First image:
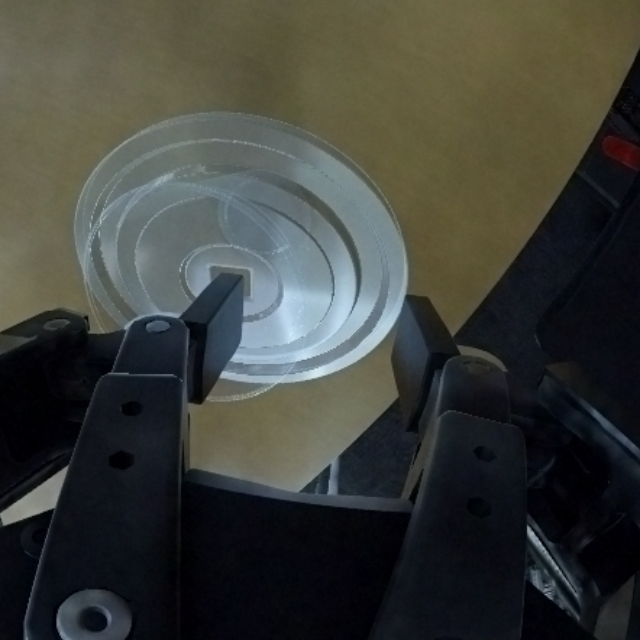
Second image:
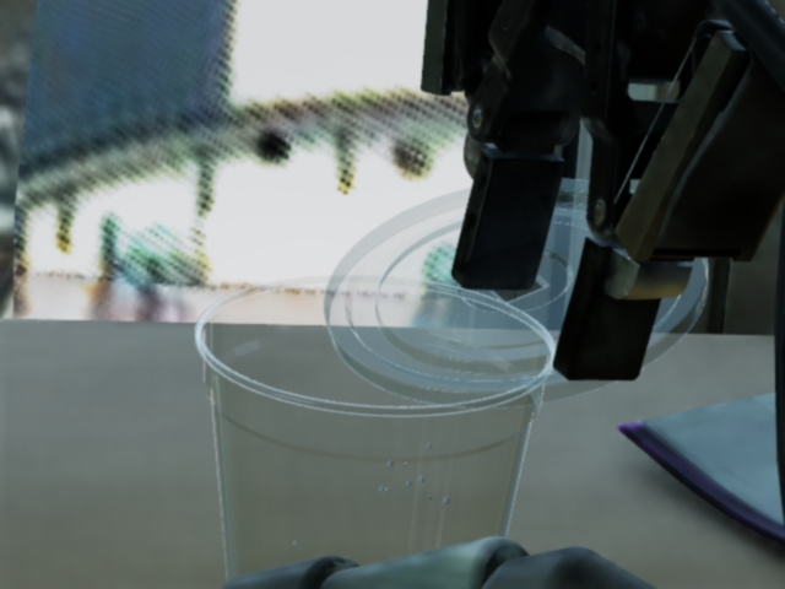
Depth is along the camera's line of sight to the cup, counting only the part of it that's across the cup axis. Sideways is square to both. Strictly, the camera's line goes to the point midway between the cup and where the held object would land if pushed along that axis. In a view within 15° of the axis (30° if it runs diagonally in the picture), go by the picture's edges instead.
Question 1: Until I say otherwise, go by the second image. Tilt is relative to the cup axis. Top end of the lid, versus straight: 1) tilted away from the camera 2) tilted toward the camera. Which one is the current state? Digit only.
2
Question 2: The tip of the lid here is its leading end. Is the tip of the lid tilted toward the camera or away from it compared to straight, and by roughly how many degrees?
Away from the camera, 12.9°
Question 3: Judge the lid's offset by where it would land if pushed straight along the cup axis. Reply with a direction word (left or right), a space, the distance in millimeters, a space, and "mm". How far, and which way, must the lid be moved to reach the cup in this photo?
left 35 mm
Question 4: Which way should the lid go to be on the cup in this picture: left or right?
left
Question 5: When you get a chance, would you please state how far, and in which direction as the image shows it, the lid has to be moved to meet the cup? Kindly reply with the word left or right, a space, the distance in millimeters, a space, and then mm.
left 35 mm
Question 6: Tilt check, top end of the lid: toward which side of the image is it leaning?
Left
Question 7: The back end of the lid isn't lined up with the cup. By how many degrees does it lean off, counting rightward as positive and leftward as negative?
-11.1°
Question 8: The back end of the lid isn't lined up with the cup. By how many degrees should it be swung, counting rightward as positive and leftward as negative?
+11.1°
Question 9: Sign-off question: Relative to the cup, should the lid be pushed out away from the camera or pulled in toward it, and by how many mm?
Out away from the camera, 9 mm
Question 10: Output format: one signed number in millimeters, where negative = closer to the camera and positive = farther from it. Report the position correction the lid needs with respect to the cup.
9
